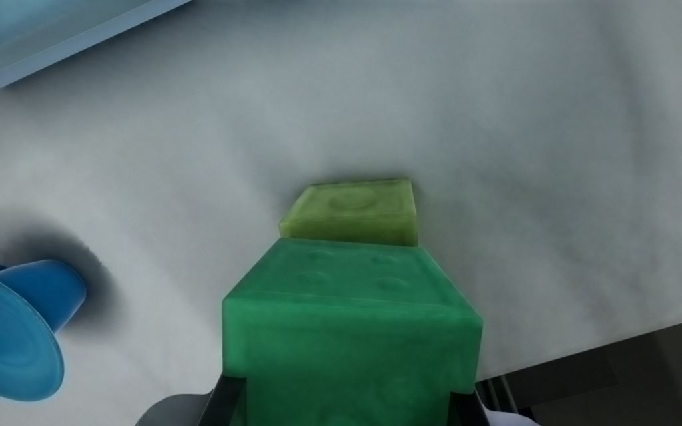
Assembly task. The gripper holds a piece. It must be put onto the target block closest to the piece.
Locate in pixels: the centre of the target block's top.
(351, 280)
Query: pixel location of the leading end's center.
(347, 309)
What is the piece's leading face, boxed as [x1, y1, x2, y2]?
[274, 236, 427, 378]
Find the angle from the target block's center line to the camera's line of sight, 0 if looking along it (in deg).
35
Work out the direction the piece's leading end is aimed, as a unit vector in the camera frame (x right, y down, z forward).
[0.03, -0.18, 0.98]
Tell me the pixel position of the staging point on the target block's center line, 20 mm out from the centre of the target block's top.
(345, 312)
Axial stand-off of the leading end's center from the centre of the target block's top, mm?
12.2 mm
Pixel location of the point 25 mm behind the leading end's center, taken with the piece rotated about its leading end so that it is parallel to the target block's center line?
(337, 362)
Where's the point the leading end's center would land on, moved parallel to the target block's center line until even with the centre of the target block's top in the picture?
(351, 290)
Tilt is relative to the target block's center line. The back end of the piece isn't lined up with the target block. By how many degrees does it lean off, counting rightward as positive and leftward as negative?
+4°
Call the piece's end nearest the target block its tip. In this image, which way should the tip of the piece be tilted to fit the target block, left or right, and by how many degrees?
Right, 4 degrees
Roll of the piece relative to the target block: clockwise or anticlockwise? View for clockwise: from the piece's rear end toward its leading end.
clockwise
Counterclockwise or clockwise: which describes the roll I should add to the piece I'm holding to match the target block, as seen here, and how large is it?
Counterclockwise, 10°.
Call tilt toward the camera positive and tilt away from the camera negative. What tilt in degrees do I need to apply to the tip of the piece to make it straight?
+13°
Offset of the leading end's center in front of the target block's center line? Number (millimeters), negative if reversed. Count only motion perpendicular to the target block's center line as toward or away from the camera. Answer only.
-5.1
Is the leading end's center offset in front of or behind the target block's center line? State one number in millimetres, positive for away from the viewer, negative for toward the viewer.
5.1
